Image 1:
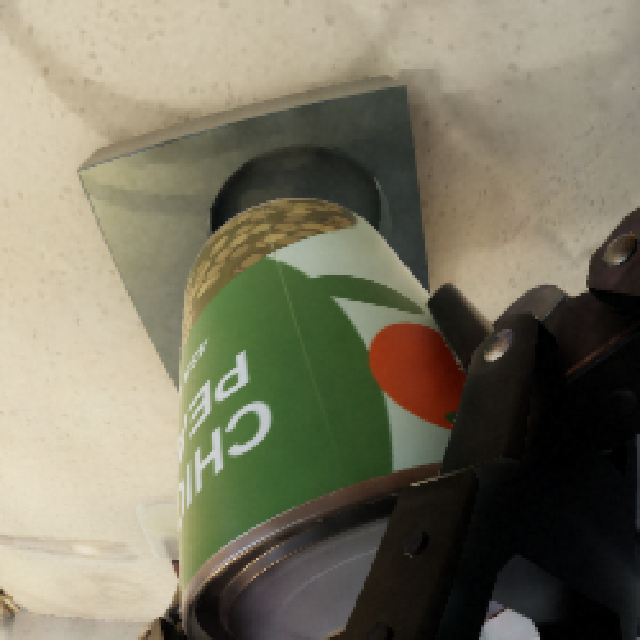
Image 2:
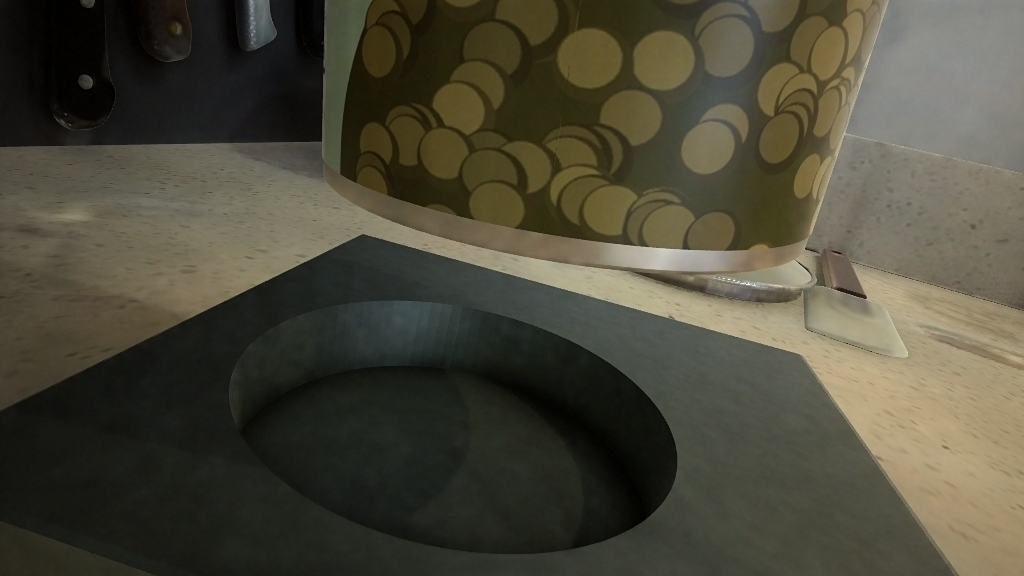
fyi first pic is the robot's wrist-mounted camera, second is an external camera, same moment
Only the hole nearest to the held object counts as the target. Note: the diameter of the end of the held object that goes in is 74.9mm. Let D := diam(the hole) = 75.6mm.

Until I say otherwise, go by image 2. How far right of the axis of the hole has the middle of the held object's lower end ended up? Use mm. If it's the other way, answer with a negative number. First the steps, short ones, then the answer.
Leading end at (561, 193), hole at (465, 388)
Gap along the axis ≈ 36.6 mm
Pushed straight in, it lands at (511, 386)
Its miss has a component of 44.6 px right
Scale that way ≈ 5.54 px/mm
Offset = 44.6 / 5.54 = 8.1 mm
Answer: 8.1

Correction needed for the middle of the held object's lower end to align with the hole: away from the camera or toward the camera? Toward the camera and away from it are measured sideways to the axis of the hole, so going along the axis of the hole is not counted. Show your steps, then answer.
Image 2: leading end at (561, 193), hole at (465, 388)
Image 1: leading end at (293, 300), hole at (300, 235)
Let g be the gap along the axis, d the offset away from image 2's camera, and s the offset to the right in image 2
s ≈ 8.0 mm
In image 2 it looks 34.0 mm out along the axis: 0.87 g + 0.49 d - 0.02 s = 34.0
In image 1 it looks 21.3 mm out along the axis: 0.45 g + 0.89 d + 0.11 s = 21.3
Solving: g = 36.8 mm, d = 4.3 mm
Answer: toward

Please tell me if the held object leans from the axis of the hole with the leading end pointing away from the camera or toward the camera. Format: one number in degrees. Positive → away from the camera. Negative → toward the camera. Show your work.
If it were straight, the held object would be seen about 81° from end-on
It's seen about 79° from end-on
Its rear end leans 81 - 79 = 2° toward the camera, so its leading end points away from the camera
Answer: 2

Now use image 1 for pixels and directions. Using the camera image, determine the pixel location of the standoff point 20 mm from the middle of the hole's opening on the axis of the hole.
(305, 259)

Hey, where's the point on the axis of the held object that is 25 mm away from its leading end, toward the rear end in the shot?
(306, 340)

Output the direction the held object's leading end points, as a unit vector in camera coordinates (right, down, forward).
[-0.26, -0.43, 0.86]

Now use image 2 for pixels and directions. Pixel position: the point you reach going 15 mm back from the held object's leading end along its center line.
(577, 98)

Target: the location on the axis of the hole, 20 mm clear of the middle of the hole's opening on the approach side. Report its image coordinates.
(489, 283)

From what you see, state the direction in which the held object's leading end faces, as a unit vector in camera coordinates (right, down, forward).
[-0.13, 0.92, 0.36]

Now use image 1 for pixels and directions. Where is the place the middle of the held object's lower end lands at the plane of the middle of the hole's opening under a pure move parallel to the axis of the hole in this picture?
(285, 251)

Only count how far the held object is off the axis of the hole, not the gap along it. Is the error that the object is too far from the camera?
Yes

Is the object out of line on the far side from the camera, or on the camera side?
On the far side from the camera, 5.9 mm.
